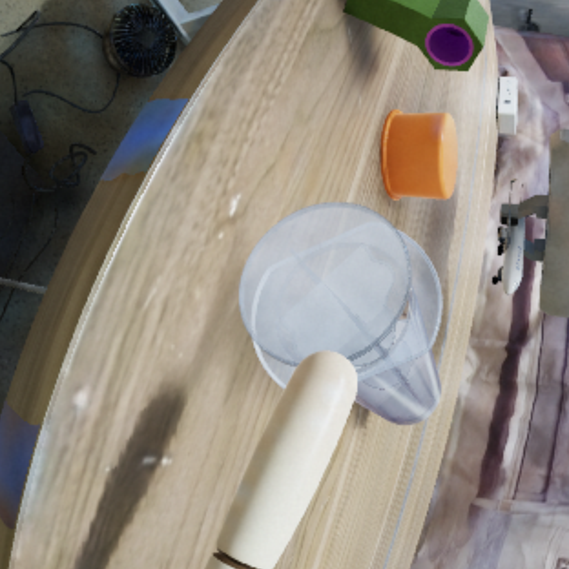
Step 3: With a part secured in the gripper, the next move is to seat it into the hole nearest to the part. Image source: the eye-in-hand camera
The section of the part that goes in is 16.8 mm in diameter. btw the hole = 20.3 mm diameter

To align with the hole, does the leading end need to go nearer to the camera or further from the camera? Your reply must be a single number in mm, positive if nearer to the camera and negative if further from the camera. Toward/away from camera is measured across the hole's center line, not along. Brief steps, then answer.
Leading end at (337, 355), hole at (449, 45)
Gap along the axis ≈ 165.2 mm
Pushed straight in, it lands at (447, 50)
Its miss has a component of 5.7 px further from the camera
Scale that way ≈ 1.71 px/mm
Offset = 5.7 / 1.71 = 3.3 mm
Answer: 3.3
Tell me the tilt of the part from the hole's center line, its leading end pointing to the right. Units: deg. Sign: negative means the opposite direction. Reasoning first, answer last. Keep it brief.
Leading end at (337, 355)
30 mm back along its center line: (287, 464)
If it were straight, that would be at (294, 467)
The difference has a component of 7.0 px to the left
At about 4.34 px/mm, that's 7.0 / 4.34 = 1.6 mm
Its tail end leans asin(1.6 / 30) = 3° that way, so its leading end points to the right
Answer: 3
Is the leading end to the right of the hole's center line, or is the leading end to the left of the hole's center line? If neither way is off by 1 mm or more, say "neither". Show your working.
Leading end at (337, 355), hole at (449, 45)
Gap along the axis ≈ 165.2 mm
Pushed straight in, it lands at (447, 50)
Its miss has a component of 0.1 px to the left
Scale that way ≈ 2.04 px/mm
Offset = 0.1 / 2.04 = 0.0 mm
Answer: neither
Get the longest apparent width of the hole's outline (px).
42
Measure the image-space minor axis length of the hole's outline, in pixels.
35
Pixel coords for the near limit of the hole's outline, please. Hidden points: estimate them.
(454, 28)
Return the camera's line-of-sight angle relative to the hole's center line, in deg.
26
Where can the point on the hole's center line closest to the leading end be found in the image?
(339, 351)
